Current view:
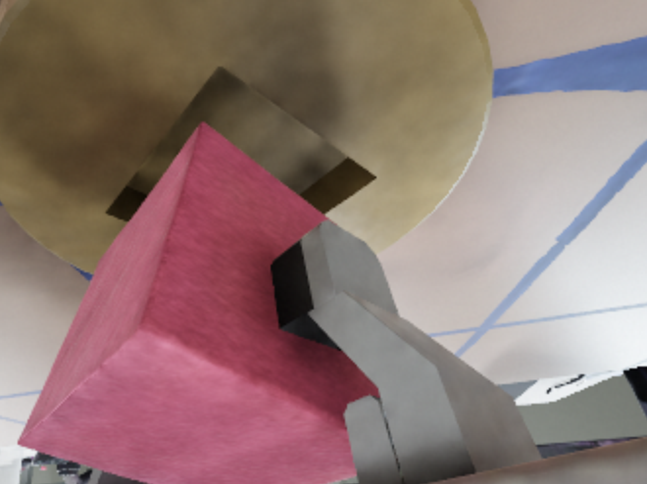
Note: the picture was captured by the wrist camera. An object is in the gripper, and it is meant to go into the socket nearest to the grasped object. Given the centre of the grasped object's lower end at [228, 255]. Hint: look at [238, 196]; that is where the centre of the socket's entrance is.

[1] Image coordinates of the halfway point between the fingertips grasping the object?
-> [217, 322]
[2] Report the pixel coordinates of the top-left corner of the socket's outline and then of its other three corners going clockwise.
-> [219, 65], [379, 177], [248, 266], [101, 214]
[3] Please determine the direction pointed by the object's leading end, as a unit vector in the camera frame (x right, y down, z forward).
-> [0.08, -0.74, 0.67]
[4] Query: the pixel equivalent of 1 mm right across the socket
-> 3.2
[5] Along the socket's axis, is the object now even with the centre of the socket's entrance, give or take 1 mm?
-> No
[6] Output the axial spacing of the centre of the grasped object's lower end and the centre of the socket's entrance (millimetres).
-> 19.4 mm
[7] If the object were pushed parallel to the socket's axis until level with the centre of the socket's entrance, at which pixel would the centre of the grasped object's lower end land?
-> [223, 203]
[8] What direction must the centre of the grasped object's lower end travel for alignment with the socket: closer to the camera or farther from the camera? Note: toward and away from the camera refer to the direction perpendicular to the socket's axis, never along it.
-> Closer
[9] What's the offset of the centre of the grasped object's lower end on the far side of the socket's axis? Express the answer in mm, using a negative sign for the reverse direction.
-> 2.9
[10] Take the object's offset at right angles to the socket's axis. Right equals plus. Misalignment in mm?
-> -4.9 mm
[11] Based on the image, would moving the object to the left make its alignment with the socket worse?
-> Yes
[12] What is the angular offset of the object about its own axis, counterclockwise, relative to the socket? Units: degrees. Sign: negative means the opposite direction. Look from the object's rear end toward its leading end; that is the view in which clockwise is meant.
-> 1
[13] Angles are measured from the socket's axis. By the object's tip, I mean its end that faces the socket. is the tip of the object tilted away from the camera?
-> yes
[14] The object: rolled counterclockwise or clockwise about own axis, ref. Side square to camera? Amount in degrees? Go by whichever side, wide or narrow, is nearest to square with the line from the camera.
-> Clockwise, 32°
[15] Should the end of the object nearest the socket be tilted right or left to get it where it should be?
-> left
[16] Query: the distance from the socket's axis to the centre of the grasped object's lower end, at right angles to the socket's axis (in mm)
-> 5.7 mm
